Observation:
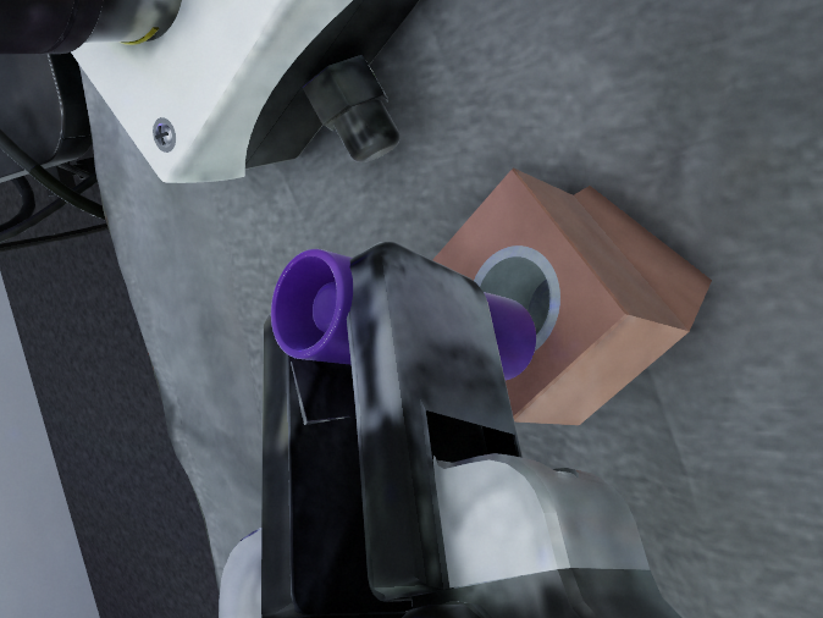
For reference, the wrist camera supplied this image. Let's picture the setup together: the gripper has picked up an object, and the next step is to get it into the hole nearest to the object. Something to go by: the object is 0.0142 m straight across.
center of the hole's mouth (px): (511, 301)
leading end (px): (501, 338)
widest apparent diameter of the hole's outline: 91 px
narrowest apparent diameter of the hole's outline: 72 px
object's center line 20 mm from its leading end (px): (428, 325)
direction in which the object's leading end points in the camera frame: [0.67, 0.24, 0.70]
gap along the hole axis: 10 mm
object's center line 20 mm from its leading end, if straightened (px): (419, 323)
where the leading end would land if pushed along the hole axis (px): (536, 345)
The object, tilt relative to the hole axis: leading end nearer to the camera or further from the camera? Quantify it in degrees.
5 deg further
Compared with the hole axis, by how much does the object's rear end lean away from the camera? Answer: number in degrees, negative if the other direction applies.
-5
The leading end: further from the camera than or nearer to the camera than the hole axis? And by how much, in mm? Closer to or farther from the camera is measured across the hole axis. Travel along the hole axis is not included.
8 mm nearer
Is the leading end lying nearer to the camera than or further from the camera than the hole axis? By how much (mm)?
8 mm nearer
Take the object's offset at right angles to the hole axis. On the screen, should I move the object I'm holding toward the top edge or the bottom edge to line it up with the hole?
top
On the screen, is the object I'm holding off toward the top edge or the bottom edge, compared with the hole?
bottom
